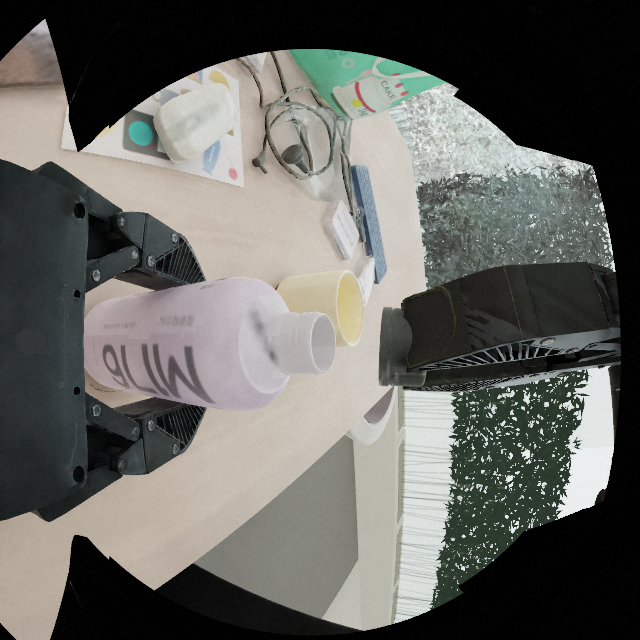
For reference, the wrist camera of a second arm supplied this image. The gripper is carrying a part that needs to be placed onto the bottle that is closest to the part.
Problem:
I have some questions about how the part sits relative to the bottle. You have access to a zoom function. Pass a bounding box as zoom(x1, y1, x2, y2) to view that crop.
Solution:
zoom(280, 260, 440, 420)
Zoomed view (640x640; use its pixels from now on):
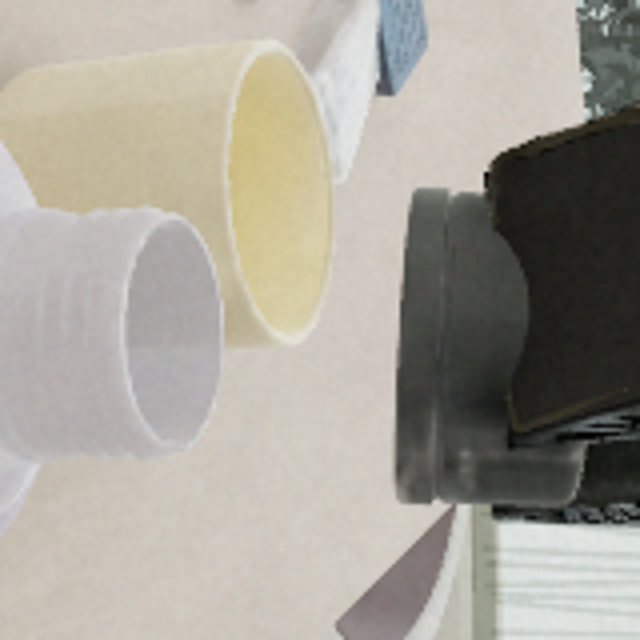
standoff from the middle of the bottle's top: 22.1 mm
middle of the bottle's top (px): x=176, y=333
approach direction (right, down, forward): [-0.89, 0.04, 0.45]
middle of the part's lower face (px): x=406, y=345
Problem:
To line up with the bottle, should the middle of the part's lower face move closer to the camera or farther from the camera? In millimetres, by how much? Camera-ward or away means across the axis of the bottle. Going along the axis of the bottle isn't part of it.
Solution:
5.6 mm closer
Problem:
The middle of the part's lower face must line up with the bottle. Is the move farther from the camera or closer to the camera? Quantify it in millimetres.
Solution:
5.6 mm closer
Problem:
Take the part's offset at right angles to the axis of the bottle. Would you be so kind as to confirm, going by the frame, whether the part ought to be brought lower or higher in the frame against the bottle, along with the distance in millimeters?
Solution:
Higher, 1.4 mm
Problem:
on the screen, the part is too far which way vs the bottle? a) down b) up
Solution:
a
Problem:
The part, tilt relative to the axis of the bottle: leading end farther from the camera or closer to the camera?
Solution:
closer
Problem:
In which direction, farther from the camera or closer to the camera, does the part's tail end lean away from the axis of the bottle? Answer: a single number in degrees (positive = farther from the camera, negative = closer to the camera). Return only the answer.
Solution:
13
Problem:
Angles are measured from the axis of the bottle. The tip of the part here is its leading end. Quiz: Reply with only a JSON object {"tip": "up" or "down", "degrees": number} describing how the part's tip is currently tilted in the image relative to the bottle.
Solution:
{"tip": "up", "degrees": 4}
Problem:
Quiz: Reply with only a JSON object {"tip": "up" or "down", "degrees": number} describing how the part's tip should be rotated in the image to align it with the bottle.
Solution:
{"tip": "down", "degrees": 4}
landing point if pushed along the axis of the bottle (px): x=200, y=347
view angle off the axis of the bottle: 64°
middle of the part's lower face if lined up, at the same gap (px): x=389, y=330
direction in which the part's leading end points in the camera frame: [-0.97, -0.04, 0.24]
